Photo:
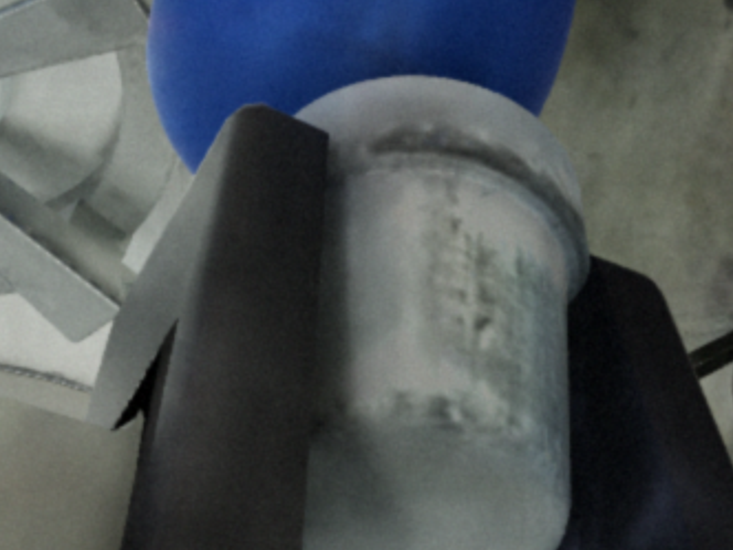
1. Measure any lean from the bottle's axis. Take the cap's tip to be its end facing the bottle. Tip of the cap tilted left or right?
Left
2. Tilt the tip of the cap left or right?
Right
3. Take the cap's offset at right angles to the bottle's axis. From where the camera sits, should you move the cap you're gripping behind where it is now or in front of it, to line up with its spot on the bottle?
In front
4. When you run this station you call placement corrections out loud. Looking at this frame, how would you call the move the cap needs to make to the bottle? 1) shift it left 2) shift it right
1
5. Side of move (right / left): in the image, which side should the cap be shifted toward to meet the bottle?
Left
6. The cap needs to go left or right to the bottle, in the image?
Left
